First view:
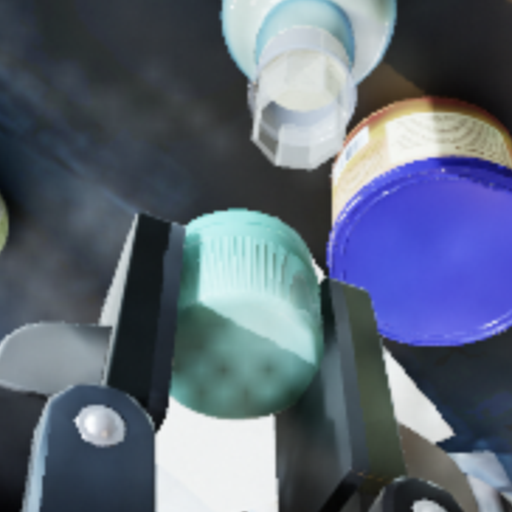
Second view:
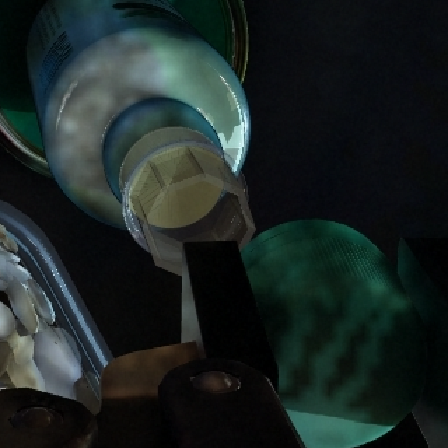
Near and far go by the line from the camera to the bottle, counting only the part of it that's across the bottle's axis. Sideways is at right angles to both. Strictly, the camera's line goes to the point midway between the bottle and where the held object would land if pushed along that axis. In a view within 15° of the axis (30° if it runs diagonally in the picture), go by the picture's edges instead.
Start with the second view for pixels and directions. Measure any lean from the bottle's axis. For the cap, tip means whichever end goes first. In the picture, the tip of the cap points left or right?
right
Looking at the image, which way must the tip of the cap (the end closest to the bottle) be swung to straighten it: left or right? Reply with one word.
left
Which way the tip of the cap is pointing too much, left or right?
It points too much to the right.
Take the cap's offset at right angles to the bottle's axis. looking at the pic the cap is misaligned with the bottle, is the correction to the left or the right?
to the left
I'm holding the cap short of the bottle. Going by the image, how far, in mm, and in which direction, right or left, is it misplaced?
8.7 mm, right
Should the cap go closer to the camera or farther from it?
Farther
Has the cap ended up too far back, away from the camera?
No
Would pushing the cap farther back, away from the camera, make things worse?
No
